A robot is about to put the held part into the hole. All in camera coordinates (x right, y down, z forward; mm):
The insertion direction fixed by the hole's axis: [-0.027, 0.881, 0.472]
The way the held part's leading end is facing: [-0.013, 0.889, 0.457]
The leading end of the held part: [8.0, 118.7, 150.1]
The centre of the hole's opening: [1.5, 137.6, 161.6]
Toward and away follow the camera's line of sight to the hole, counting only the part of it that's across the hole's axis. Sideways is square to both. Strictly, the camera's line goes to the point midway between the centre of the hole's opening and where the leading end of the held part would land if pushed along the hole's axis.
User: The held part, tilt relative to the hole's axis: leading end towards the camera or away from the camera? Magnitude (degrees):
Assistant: 1 degree towards
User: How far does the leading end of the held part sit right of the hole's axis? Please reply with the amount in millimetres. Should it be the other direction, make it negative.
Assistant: +6
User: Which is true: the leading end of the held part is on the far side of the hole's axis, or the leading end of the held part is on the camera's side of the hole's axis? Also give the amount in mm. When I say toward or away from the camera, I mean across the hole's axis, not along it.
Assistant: 1 mm to the camera's side
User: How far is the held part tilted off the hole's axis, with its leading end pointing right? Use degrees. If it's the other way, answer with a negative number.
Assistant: +1
